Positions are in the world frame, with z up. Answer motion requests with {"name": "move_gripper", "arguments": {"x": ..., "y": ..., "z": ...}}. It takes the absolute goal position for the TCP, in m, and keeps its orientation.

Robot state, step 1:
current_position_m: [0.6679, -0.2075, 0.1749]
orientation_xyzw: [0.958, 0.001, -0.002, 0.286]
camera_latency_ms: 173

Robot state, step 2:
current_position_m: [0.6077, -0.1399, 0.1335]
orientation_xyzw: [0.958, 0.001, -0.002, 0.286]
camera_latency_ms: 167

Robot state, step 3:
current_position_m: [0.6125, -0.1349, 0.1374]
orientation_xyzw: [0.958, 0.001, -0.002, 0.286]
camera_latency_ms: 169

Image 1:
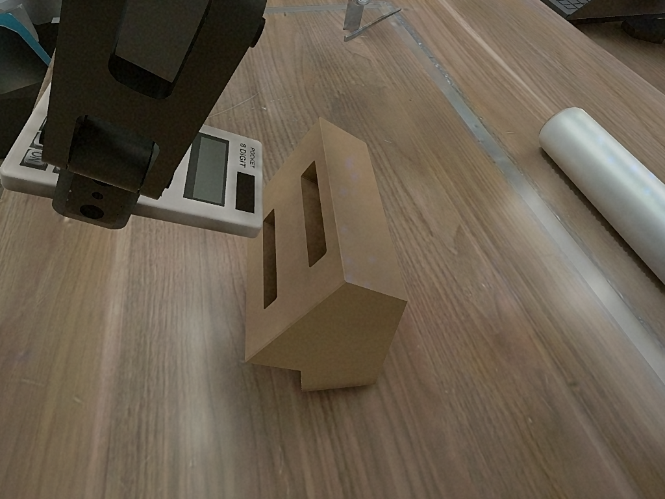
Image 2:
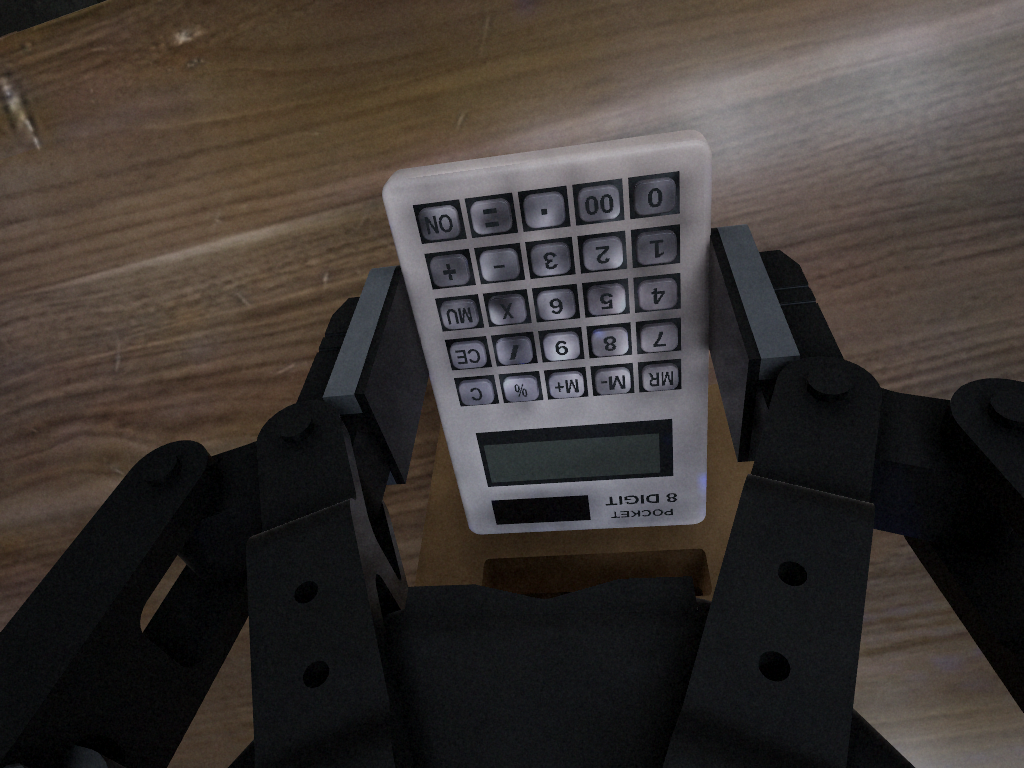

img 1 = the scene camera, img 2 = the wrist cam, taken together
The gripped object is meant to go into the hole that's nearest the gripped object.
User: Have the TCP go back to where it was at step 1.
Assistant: {"name": "move_gripper", "arguments": {"x": 0.6679, "y": -0.2075, "z": 0.1749}}
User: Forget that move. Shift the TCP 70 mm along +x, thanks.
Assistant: {"name": "move_gripper", "arguments": {"x": 0.6825, "y": -0.1349, "z": 0.1374}}
